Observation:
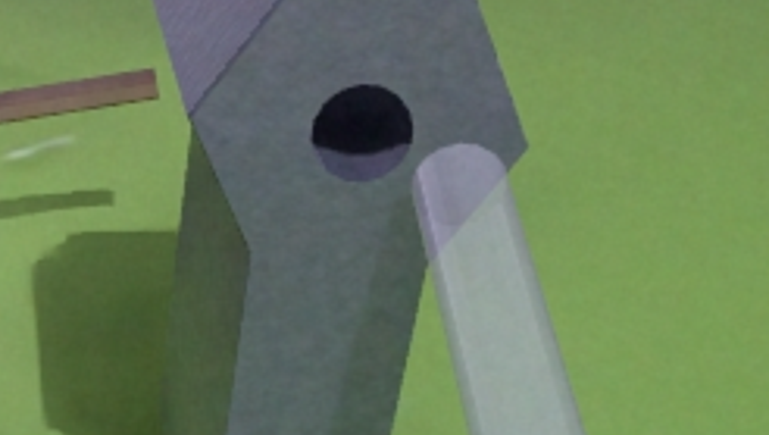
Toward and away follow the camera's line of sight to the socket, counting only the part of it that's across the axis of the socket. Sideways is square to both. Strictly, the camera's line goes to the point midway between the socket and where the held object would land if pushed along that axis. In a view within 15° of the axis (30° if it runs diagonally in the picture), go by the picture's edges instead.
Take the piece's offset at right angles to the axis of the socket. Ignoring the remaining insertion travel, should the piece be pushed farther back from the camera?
No.

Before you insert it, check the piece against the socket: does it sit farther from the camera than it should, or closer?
Farther

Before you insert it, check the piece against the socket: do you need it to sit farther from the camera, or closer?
Closer

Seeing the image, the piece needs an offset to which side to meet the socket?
The left

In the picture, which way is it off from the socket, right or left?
right

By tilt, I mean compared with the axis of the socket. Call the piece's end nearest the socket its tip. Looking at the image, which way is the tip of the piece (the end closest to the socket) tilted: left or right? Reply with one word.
right

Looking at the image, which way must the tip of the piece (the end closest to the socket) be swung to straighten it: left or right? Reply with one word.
left

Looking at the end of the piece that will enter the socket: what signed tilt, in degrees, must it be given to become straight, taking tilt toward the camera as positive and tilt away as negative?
-7.2°

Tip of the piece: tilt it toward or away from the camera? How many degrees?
Away, 7.2°
